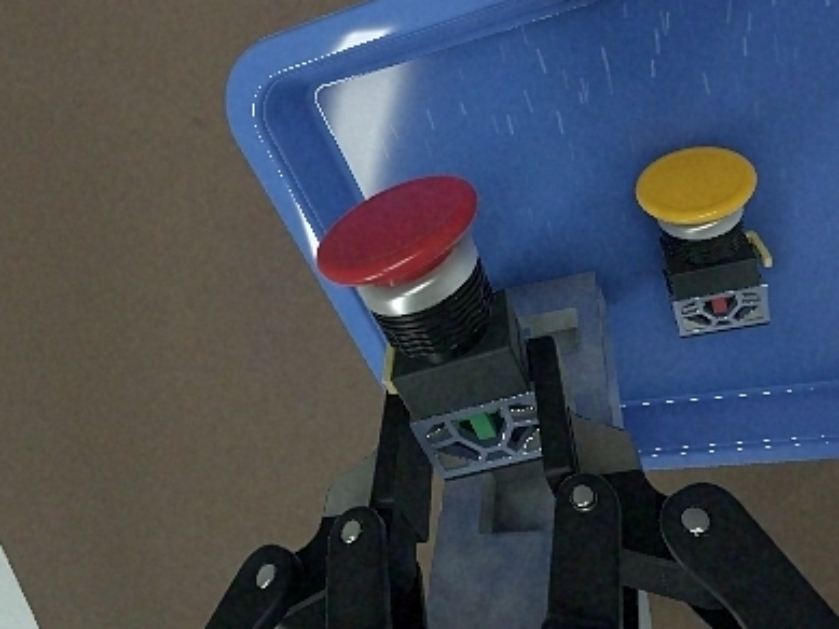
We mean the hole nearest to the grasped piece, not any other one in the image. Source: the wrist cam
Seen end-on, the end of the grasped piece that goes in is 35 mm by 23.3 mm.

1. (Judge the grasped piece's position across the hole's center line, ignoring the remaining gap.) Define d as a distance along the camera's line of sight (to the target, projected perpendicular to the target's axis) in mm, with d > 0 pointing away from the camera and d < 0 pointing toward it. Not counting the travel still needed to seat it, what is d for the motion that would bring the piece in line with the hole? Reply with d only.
2.8
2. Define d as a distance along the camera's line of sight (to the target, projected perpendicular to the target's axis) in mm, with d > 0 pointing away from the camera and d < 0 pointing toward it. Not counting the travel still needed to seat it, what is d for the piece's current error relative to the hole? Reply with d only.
-2.8
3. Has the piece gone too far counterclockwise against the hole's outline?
Yes
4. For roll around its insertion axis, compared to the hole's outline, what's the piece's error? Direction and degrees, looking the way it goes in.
Counterclockwise 8°
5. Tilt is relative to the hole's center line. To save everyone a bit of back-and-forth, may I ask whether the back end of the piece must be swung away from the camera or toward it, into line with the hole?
Toward
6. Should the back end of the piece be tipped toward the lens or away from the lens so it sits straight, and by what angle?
Toward the lens, 3°
